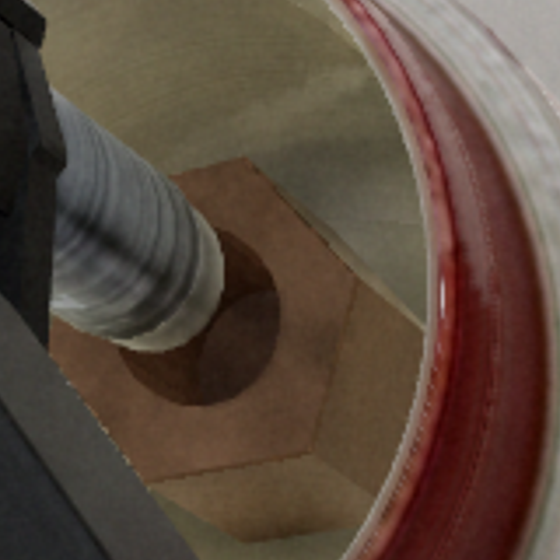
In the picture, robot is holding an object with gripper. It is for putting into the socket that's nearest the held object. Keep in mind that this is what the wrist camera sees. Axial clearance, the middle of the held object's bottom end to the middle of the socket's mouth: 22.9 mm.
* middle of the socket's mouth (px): [194, 313]
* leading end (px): [156, 275]
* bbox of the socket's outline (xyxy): [112, 225, 280, 406]
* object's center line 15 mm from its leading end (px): [91, 230]
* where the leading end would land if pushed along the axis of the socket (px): [251, 344]
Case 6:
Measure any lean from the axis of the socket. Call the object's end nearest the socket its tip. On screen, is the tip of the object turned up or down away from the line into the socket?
up
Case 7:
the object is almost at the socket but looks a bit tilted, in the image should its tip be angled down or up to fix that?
its tip should be angled down.
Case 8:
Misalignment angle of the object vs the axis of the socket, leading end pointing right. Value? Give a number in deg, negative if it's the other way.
-1
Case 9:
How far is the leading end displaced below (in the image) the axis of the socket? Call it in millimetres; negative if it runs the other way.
5
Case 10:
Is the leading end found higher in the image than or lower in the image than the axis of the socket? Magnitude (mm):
lower, 5 mm
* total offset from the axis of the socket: 7 mm
